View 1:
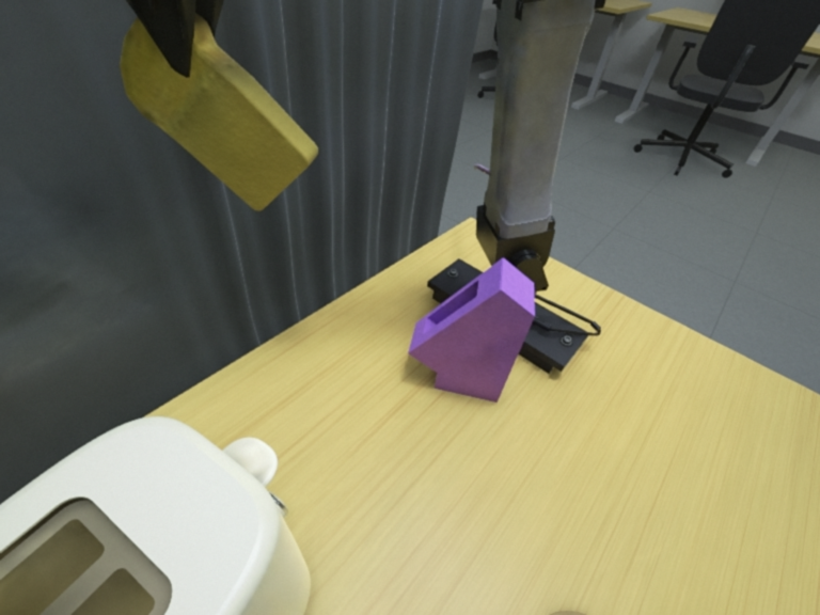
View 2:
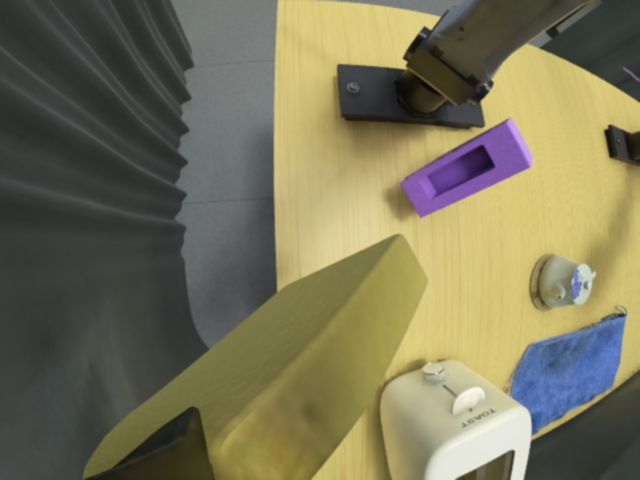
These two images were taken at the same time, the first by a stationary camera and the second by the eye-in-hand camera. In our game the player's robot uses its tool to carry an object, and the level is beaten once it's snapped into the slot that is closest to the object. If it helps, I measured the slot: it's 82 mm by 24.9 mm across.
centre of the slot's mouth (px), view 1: [449, 308]
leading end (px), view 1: [288, 183]
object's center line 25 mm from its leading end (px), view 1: [265, 160]
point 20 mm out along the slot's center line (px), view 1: [434, 297]
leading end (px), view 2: [348, 281]
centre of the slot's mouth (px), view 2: [455, 173]
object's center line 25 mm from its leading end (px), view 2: [323, 310]
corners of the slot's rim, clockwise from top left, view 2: [417, 179], [482, 143], [496, 167], [429, 200]
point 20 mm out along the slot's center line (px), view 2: [449, 179]
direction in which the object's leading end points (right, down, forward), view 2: [0.51, -0.40, 0.76]
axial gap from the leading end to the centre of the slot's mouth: 191 mm
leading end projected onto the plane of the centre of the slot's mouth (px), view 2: [461, 171]
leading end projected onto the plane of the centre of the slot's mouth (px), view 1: [454, 305]
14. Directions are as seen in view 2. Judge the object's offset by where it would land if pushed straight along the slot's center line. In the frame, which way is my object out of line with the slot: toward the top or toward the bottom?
top
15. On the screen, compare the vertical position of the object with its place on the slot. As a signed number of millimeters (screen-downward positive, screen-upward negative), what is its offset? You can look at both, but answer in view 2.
-4 mm
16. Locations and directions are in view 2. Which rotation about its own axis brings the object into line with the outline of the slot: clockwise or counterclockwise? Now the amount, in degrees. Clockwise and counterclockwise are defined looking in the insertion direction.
0 degrees
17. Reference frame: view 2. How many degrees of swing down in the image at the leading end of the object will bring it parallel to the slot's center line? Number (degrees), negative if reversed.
-7
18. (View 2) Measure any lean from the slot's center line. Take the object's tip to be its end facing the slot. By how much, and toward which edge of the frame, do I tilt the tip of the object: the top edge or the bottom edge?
7° toward the top edge
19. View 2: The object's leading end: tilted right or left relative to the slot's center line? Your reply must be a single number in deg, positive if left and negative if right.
9
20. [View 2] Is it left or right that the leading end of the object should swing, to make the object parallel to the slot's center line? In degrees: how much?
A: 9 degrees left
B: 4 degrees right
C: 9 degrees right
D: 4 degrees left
C
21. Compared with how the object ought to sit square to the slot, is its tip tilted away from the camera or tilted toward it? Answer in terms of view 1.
Away from the camera
